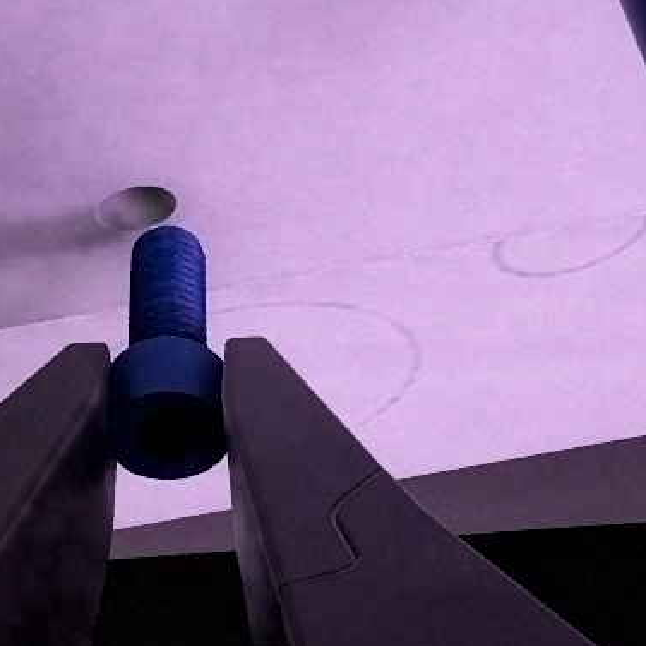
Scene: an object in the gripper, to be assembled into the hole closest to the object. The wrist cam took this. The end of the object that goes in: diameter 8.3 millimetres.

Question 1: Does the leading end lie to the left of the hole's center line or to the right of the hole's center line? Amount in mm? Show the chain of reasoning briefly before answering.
Leading end at (168, 254), hole at (136, 209)
Gap along the axis ≈ 6.4 mm
Pushed straight in, it lands at (158, 205)
Its miss has a component of 22.4 px to the right
Scale that way ≈ 8.88 px/mm
Offset = 22.4 / 8.88 = 2.5 mm
=> 2.5 mm right
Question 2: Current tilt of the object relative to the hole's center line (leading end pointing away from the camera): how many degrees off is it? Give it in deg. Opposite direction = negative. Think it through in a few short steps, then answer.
If it were straight, the object would be seen about 60° from end-on
It's seen about 40° from end-on
Its back end leans 60 - 40 = 20° nearer to the camera, so its leading end points further from the camera
=> 20
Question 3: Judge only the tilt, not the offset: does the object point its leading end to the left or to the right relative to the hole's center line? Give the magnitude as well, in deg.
7° right
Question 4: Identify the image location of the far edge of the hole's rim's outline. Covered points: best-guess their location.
(140, 230)
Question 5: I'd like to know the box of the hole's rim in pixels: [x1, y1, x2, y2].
[96, 187, 175, 231]
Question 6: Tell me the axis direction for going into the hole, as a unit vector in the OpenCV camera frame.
[-0.16, -0.85, 0.50]
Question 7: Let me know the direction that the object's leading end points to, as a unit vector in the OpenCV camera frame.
[0.01, -0.65, 0.76]
